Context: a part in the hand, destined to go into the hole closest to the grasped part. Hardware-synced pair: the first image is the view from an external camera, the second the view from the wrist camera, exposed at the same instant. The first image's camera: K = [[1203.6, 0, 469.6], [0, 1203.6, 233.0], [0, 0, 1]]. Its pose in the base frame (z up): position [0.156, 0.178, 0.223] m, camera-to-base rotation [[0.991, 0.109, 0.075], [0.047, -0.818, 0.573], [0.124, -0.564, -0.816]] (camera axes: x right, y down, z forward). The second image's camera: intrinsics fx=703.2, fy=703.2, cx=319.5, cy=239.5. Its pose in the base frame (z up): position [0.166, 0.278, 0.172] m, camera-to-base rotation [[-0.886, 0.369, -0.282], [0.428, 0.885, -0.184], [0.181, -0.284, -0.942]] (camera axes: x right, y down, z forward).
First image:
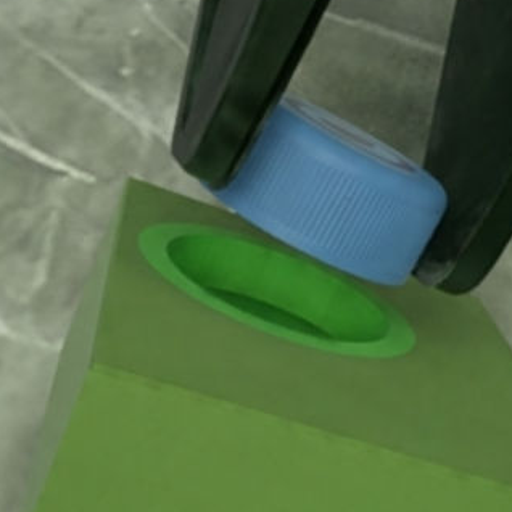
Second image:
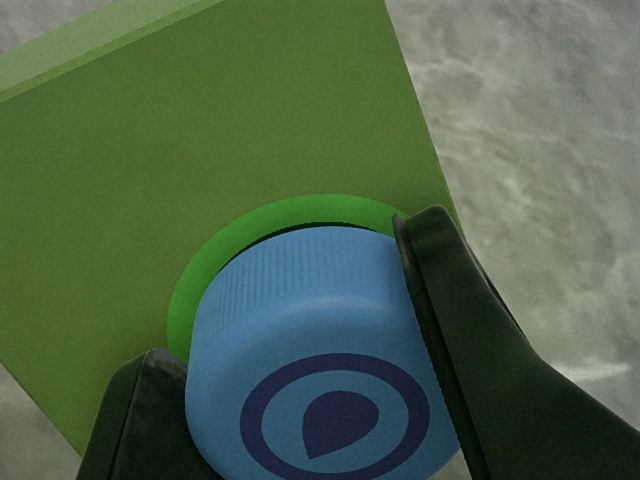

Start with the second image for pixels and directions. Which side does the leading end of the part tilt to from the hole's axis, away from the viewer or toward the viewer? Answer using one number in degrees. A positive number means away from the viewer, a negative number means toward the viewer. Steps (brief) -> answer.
Leading end at [327, 338]
10 mm back along its center line: [332, 397]
If it were straight, that would be at [341, 391]
The difference has a component of 3.5 px away from the viewer
At about 6.74 px/mm, that's 3.5 / 6.74 = 0.5 mm
Its rear end leans asin(0.5 / 10) = 3° that way, so its leading end points toward the viewer
So: -3
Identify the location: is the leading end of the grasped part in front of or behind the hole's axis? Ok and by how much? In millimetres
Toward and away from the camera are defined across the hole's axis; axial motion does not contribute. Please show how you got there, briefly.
The second image: leading end at [327, 338], hole at [317, 327]
The first image: leading end at [300, 223], hole at [280, 286]
Let g be the gap along the axis, d the offset away from the second image's camera, and s the offset to the right in the second image
s ≈ 0.9 mm
In the second image it looks 1.6 mm out along the axis: 0.6 g + 0.8 d - 0.01 s = 1.6
In the first image it looks 9.0 mm out along the axis: 0.96 g + 0.29 d - 0.01 s = 9.0
Solving: g = 11.3 mm, d = -6.5 mm
So: in front, 6.5 mm
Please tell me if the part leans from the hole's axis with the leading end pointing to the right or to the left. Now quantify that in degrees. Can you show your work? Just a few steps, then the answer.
Leading end at [327, 338]
10 mm back along its center line: [332, 397]
If it were straight, that would be at [341, 391]
The difference has a component of 10.3 px to the left
At about 8.89 px/mm, that's 10.3 / 8.89 = 1.2 mm
Its rear end leans asin(1.2 / 10) = 7° that way, so its leading end points to the right
So: right, 7°
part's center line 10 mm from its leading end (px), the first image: [335, 160]
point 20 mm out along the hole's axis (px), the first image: [332, 160]
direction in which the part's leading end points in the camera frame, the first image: [-0.50, 0.86, 0.12]
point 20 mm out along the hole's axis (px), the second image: [343, 425]
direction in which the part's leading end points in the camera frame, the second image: [-0.05, -0.54, 0.84]
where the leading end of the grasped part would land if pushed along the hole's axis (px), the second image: [313, 290]
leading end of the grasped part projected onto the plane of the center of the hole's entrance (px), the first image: [270, 296]
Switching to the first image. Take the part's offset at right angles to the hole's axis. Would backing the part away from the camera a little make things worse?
No
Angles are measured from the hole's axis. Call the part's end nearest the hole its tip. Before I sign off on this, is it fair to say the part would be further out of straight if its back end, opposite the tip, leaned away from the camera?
Yes
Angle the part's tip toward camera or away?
away
